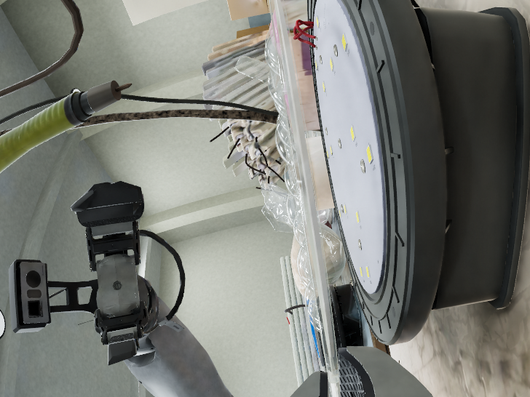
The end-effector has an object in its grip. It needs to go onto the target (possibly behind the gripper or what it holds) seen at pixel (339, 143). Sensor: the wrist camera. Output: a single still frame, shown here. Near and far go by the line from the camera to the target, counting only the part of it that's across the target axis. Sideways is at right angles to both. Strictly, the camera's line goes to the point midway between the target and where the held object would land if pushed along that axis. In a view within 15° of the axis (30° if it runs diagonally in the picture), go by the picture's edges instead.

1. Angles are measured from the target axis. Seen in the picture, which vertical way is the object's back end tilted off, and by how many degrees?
Up, 2°
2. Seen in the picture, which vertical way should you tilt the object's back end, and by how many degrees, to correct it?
Down, 2°
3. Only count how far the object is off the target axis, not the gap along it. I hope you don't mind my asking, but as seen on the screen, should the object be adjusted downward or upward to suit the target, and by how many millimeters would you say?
Upward, 15 mm
